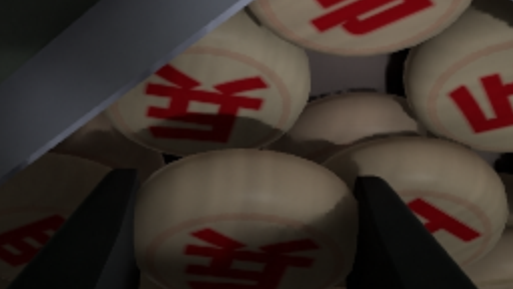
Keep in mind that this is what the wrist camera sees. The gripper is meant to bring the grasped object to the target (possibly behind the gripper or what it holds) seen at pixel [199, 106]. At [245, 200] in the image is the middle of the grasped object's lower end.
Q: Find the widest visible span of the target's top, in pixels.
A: 205 px

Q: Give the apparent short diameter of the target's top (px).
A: 124 px

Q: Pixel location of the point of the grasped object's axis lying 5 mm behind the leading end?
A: [244, 239]

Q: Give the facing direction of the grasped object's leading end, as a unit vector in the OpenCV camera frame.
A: [0.02, -0.78, 0.63]

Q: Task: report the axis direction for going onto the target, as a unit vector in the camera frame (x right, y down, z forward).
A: [0.02, -0.76, 0.64]

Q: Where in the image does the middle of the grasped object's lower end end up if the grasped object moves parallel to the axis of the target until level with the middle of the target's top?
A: [246, 119]

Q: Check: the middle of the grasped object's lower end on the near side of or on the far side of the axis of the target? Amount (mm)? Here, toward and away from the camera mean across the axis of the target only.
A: far side, 2.4 mm

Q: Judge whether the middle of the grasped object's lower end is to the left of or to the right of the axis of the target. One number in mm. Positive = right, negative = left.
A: +5.7
